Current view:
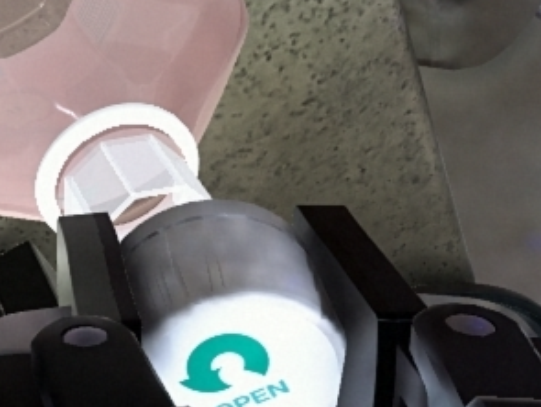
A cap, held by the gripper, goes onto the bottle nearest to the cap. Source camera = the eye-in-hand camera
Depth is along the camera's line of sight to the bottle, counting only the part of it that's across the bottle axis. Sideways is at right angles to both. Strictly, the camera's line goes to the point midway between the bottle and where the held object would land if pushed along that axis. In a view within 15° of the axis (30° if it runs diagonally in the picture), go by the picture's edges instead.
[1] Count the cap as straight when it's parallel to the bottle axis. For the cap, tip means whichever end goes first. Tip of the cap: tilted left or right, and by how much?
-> Right by 11°
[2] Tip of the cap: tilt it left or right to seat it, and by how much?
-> Left by 11°
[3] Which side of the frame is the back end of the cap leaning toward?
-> Left
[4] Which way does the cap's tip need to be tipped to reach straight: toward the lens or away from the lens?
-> Toward the lens, by 9°.
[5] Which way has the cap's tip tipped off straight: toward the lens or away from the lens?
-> Away from the lens, by 9°.
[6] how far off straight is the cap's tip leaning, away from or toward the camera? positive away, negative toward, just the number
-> +9°
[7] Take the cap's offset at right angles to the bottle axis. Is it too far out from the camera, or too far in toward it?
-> Too far in toward the camera, 15.2 mm.
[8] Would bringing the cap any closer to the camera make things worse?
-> Yes
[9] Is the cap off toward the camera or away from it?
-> toward
